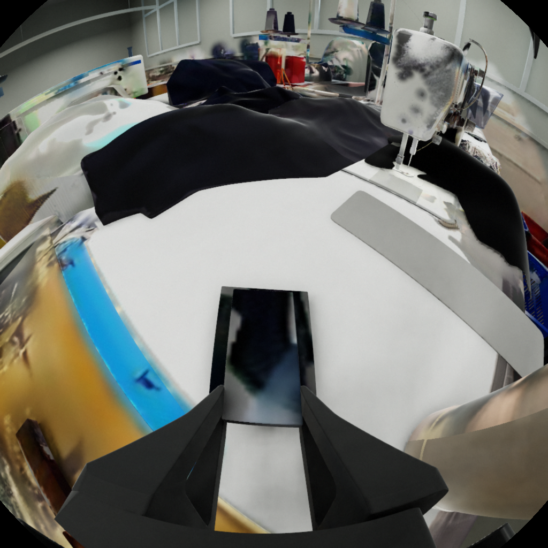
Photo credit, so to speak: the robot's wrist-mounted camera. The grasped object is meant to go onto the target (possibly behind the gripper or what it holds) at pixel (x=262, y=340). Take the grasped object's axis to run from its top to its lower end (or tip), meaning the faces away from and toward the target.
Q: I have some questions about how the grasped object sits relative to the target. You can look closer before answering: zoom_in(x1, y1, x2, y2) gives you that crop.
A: zoom_in(170, 220, 470, 520)
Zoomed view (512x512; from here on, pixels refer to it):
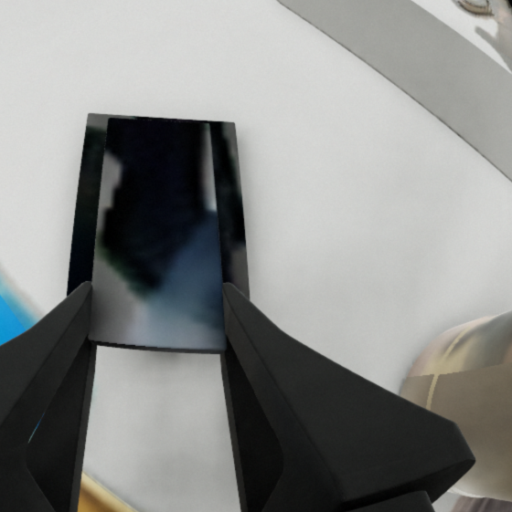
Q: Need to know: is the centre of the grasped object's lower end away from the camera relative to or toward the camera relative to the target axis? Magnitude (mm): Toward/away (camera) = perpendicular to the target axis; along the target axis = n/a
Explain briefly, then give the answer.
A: Lower end at (157, 230), target at (158, 205)
Gap along the axis ≈ 16.7 mm
Pushed straight on, it lands at (159, 246)
Its miss has a component of 41.4 px toward the camera
Scale that way ≈ 2.75 px/mm
Offset = 41.4 / 2.75 = 15.1 mm
Answer: toward, 15.1 mm
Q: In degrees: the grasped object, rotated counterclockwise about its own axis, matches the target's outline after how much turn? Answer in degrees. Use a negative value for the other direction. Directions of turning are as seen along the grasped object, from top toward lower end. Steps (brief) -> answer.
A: Across its lower end, its midline runs from (100, 229) to (215, 229)
Matched to the target, that would run from (100, 227) to (215, 230)
So it's rolled about 1° counterclockwise
Answer: -1
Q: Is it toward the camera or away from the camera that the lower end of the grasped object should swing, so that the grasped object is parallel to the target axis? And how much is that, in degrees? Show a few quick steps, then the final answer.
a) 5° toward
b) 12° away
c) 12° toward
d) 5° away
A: If it were straight, the grasped object would be seen about 20° from end-on
It's seen about 25° from end-on
Its top leans 25 - 20 = 5° away from the camera, so its lower end points toward the camera
Answer: d
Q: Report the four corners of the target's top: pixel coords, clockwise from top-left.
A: (87, 112), (235, 115), (249, 315), (61, 310)
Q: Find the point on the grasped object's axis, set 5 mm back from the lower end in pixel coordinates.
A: (157, 222)
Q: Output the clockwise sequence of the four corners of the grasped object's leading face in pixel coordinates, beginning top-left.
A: (110, 131), (207, 132), (223, 353), (92, 353)
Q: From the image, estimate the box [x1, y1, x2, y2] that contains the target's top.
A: [61, 112, 249, 315]
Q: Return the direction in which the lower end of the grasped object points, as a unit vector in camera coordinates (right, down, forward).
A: [-0.03, 0.70, 0.72]
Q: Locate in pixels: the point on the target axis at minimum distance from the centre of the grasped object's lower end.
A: (156, 184)
